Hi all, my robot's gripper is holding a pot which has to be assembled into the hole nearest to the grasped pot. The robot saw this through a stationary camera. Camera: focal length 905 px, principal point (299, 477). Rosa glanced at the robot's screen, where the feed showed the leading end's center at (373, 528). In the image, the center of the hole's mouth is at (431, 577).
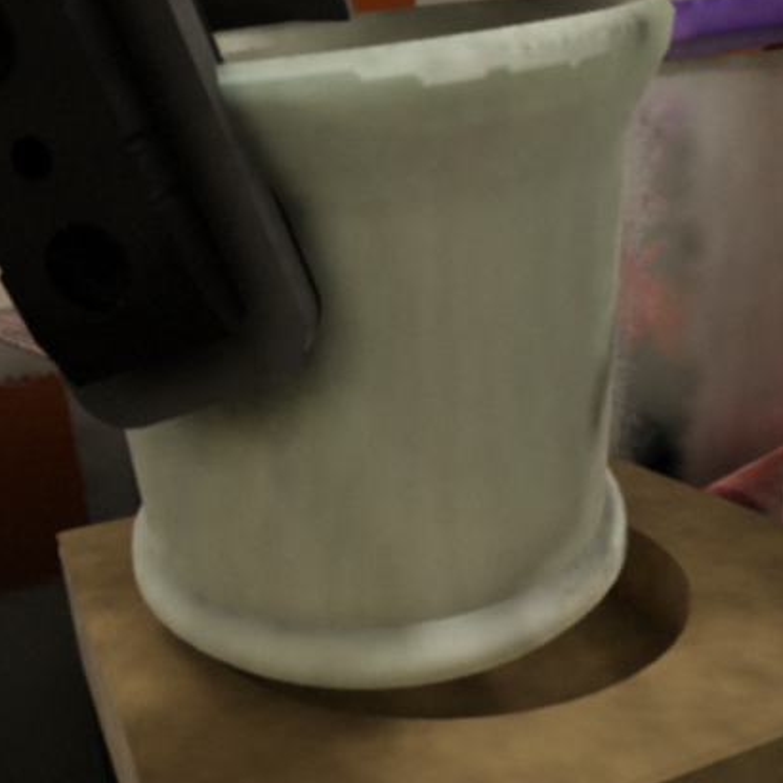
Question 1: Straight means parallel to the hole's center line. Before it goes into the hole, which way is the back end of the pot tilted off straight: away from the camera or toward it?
The back end is tilted 10° toward the camera.
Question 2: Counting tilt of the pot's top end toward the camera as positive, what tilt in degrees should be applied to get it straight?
-10°
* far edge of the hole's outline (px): (420, 491)
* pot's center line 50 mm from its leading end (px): (340, 142)
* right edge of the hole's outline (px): (681, 563)
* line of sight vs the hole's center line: 64°
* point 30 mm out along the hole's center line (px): (419, 362)
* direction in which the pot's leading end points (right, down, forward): [0.11, 0.86, 0.49]
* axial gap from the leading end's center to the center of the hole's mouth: 7 mm
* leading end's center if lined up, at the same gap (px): (428, 527)
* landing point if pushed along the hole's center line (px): (377, 577)
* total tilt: 10°
